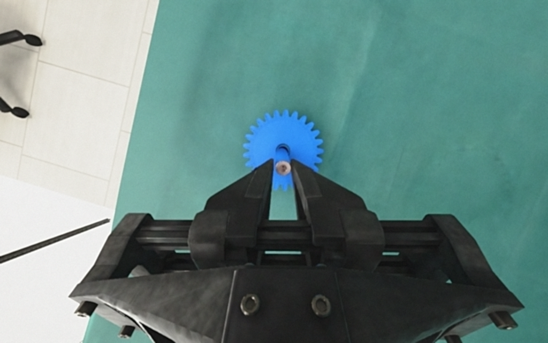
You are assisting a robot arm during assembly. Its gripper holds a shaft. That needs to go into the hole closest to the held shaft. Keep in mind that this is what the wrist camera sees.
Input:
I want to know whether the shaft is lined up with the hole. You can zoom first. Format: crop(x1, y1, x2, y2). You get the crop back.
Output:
crop(230, 90, 330, 190)
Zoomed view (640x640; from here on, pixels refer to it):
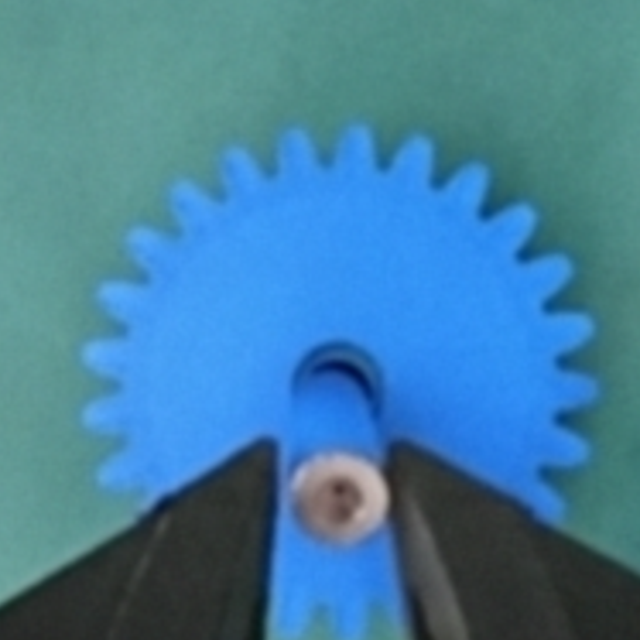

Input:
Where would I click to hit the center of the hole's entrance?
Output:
(338, 388)

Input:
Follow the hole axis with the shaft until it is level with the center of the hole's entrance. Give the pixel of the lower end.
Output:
(328, 408)

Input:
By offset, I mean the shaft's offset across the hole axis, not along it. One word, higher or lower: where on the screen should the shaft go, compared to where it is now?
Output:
higher

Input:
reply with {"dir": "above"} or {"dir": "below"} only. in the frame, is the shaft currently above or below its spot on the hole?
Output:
{"dir": "below"}

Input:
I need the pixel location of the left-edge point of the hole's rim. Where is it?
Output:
(294, 388)

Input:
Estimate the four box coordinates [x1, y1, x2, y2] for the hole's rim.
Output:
[294, 344, 381, 431]

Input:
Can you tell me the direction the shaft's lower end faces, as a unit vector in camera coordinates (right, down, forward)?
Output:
[0.01, -0.30, 0.95]

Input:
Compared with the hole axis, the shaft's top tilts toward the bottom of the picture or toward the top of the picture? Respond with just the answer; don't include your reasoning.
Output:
Down

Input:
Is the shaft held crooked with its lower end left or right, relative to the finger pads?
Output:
Left

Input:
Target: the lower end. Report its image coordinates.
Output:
(328, 408)
